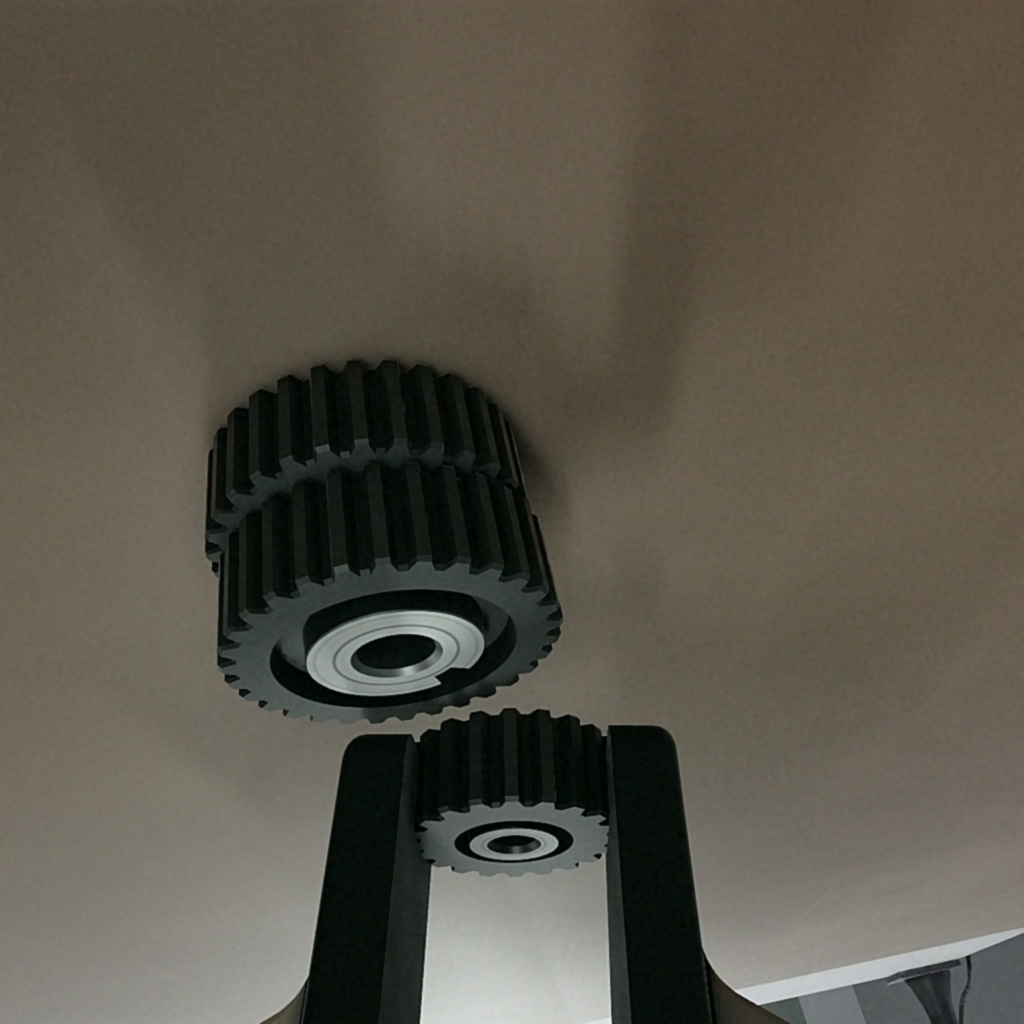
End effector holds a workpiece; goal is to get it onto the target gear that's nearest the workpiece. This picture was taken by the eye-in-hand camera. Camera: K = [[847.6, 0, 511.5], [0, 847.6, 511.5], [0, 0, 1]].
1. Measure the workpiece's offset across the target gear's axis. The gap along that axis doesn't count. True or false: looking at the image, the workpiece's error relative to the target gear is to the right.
True
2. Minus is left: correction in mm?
-10.0 mm
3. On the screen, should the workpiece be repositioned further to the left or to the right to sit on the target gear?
It should be repositioned further to the left.
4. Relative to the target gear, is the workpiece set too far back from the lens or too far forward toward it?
Too far back from the lens, 17.4 mm.
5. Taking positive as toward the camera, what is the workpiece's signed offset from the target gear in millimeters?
-17.4 mm
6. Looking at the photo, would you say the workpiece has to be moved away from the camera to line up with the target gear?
No
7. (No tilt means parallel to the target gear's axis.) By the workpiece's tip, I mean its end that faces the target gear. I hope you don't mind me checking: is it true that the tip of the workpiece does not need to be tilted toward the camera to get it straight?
No
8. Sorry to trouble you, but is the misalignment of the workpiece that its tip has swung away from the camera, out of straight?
Yes
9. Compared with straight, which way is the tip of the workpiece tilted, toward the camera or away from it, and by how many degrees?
Away from the camera, 5°
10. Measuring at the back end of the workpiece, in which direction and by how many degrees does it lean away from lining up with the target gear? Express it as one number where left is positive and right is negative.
+9°
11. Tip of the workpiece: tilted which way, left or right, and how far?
9° to the right
